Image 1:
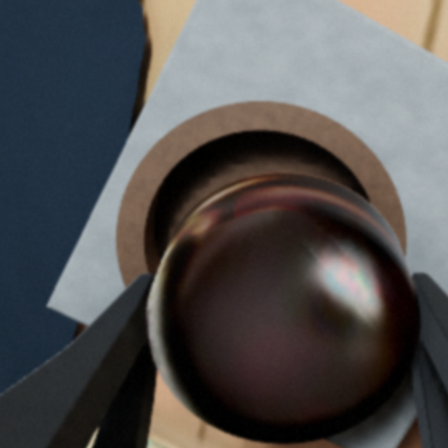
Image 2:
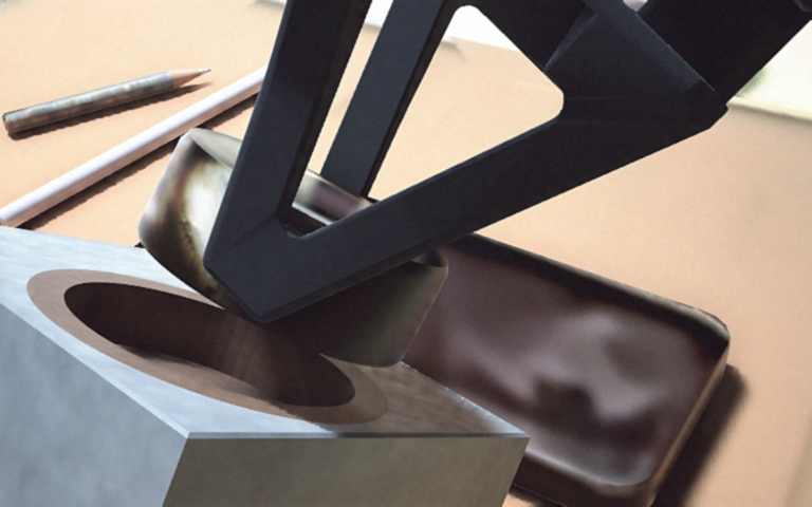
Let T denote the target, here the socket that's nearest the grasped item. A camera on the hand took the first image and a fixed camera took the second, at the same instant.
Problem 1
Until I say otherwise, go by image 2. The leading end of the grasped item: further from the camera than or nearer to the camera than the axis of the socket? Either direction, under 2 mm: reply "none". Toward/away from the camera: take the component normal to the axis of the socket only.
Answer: Further
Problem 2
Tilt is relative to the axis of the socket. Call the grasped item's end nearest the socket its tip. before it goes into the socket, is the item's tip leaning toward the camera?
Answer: no
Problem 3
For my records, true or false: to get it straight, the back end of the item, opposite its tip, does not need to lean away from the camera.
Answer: False
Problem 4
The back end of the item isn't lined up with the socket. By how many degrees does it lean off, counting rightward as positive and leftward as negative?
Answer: +7°
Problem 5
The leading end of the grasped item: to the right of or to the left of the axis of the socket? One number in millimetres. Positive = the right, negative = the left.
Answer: 7
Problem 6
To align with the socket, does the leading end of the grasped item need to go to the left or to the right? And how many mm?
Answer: Left, 7 mm
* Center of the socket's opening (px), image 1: [261, 246]
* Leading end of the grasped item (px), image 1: [284, 286]
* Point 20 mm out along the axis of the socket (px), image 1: [258, 276]
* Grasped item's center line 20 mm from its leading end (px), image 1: [283, 335]
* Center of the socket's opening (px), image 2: [213, 341]
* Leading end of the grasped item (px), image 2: [271, 292]
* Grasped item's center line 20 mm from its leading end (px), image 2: [321, 196]
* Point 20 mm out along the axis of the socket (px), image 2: [251, 238]
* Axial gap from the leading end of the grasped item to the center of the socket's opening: 11 mm
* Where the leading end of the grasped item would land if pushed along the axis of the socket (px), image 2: [250, 348]
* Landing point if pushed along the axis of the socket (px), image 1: [284, 269]
